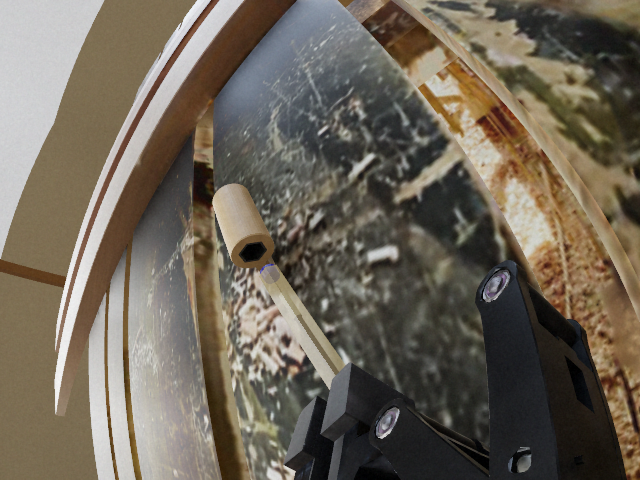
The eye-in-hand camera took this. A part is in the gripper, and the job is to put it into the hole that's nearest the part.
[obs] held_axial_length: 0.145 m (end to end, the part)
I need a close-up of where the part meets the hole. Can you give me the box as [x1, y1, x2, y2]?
[190, 160, 360, 330]
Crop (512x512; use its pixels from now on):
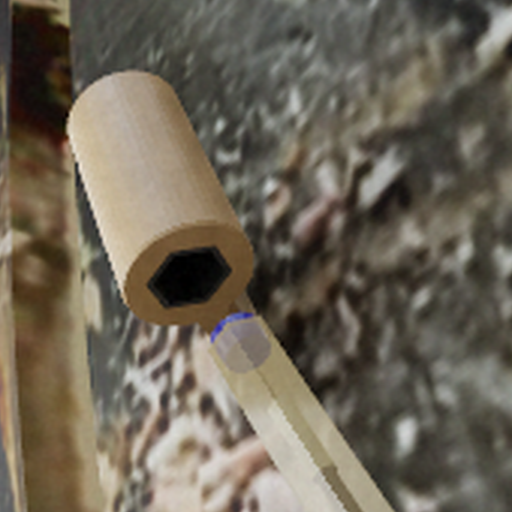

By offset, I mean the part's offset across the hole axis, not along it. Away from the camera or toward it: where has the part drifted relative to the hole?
Toward it

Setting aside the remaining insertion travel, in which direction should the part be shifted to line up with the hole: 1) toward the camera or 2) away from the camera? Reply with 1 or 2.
2

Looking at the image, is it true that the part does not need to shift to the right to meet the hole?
Yes

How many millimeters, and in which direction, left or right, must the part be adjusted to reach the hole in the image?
2 mm, left

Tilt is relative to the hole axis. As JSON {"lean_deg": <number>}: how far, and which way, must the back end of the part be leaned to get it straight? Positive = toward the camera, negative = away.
{"lean_deg": -4}

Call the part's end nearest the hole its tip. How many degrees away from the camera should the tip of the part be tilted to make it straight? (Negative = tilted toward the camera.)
-4°

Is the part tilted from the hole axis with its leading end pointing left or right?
left

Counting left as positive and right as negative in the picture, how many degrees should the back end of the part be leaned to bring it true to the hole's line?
5°
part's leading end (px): (234, 330)
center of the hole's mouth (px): (189, 277)
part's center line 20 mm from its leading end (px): (315, 460)
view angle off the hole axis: 47°
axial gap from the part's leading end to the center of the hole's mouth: 15 mm
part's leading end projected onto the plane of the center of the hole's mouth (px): (192, 239)
